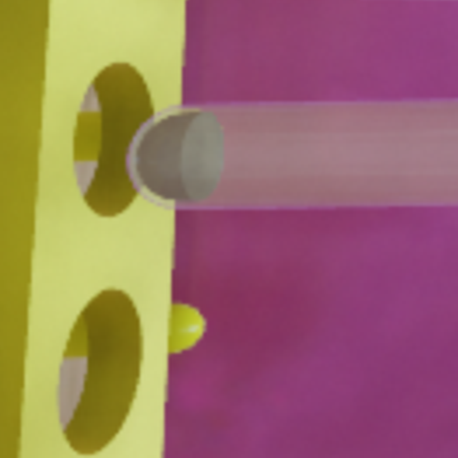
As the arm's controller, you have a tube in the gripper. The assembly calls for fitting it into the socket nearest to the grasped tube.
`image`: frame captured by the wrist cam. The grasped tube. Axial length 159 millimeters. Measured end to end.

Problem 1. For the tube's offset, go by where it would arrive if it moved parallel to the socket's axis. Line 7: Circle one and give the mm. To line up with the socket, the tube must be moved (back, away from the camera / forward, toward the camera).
Back, away from the camera, 1.7 mm
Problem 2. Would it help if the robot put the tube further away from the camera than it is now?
Yes
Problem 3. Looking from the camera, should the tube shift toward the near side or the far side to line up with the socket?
Far side
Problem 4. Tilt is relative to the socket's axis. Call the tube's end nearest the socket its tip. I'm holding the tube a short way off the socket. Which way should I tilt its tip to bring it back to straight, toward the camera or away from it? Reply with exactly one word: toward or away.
toward
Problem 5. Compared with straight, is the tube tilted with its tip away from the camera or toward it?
It's tilted with its tip away from the camera.
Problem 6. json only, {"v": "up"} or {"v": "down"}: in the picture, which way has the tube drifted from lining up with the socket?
{"v": "down"}
